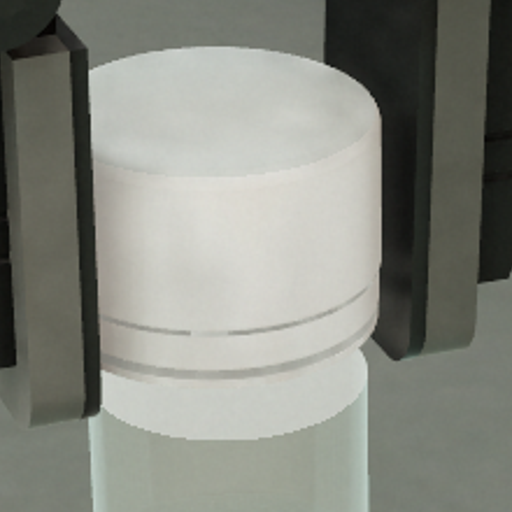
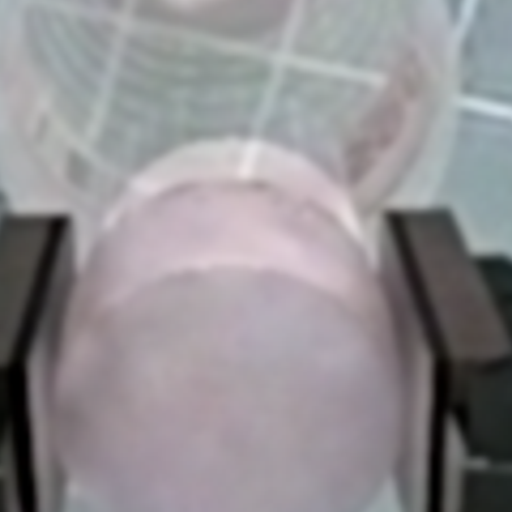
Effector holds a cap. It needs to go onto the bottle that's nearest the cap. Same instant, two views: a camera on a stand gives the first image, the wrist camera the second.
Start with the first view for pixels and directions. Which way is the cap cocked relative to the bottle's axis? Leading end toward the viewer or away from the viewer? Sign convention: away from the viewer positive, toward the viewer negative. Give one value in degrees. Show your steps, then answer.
If it were straight, the cap would be seen about 63° from end-on
It's seen about 63° from end-on
Its back end leans 63 - 63 = 0°
Final answer: 0

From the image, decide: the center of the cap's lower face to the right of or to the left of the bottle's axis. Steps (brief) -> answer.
Leading end at [213, 313], bottle at [227, 372]
Gap along the axis ≈ 3.7 mm
Pushed straight on, it lands at [214, 348]
Its miss has a component of 11.8 px to the left
Scale that way ≈ 10.71 px/mm
Offset = 11.8 / 10.71 = 1.1 mm
Final answer: Left

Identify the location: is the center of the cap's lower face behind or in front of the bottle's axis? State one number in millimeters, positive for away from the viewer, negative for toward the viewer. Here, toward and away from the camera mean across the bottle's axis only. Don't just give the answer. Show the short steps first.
The first view: leading end at [213, 313], bottle at [227, 372]
The second view: leading end at [227, 324], bottle at [231, 263]
Let g be the gap along the axis, d the offset away from the first view's camera, and s the offset to the right in the first view
s ≈ -1.1 mm
In the first view it looks 5.6 mm out along the axis: 0.88 g + 0.47 d = 5.6
In the second view it looks 5.9 mm out along the axis: 0.38 g + 0.85 d - 0.35 s = 5.9
Solving: g = 3.8 mm, d = 4.8 mm
Final answer: 4.8

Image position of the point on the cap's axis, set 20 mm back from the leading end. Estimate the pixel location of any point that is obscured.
[210, 115]

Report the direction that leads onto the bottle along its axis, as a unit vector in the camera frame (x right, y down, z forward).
[0.03, 0.89, 0.46]

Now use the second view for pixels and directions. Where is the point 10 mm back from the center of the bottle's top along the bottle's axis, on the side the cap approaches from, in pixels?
[234, 304]

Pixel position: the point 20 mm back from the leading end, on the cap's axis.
[229, 421]

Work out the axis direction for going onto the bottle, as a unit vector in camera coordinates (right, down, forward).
[-0.04, -0.26, 0.96]

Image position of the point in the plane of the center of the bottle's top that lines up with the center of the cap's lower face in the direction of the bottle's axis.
[226, 309]

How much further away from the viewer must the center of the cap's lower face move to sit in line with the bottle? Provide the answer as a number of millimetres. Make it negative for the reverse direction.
-4.9

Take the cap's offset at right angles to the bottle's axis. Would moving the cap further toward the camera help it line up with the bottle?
Yes
